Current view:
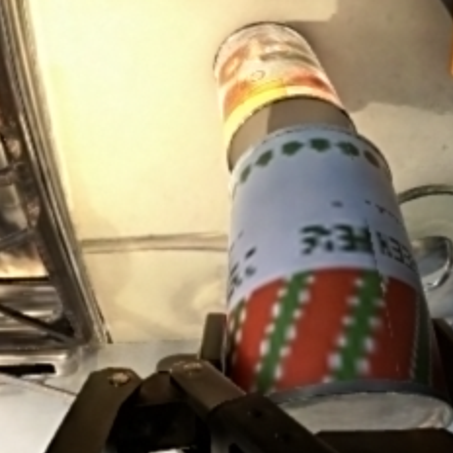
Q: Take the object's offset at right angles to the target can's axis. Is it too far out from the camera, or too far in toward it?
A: Too far in toward the camera, 16.1 mm.
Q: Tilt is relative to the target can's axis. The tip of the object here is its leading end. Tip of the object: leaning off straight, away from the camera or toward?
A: Away
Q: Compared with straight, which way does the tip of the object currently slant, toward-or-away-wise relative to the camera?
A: Away from the camera
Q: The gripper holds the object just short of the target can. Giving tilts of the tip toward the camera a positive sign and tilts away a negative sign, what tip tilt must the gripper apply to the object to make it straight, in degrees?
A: +3°
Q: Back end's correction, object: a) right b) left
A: a
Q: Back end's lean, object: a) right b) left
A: b
